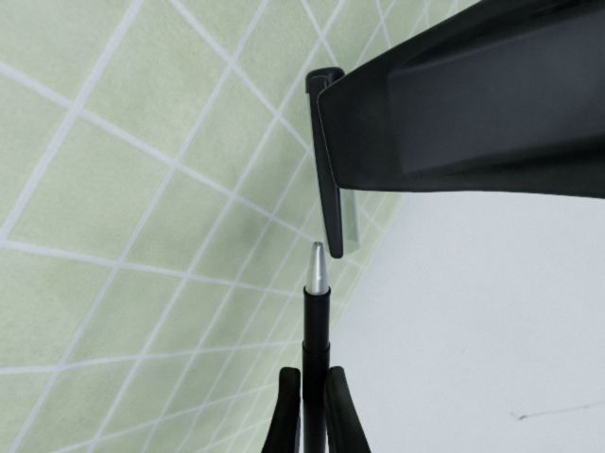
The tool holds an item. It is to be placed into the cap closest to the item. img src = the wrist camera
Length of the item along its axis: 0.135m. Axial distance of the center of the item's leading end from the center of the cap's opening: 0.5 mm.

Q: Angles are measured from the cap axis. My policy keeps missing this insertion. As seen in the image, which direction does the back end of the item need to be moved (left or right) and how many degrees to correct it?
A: Right, 8 degrees
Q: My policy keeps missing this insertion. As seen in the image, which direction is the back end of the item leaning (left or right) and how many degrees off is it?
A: Left, 8 degrees
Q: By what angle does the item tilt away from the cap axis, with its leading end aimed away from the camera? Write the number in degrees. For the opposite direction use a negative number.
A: -1
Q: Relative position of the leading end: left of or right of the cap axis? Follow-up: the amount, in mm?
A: Left, 7 mm
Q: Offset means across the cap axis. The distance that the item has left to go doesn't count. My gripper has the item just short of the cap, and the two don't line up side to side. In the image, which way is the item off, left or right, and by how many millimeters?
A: Left, 7 mm
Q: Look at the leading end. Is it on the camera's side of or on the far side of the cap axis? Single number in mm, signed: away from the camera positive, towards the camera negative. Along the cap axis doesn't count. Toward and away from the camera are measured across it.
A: 5
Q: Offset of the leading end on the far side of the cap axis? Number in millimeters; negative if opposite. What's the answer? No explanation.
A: 5
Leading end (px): (317, 243)
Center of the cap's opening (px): (342, 246)
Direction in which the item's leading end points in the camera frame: [0.00, -0.93, -0.38]
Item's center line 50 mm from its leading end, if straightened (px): (335, 375)
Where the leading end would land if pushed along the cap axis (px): (317, 241)
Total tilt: 8°
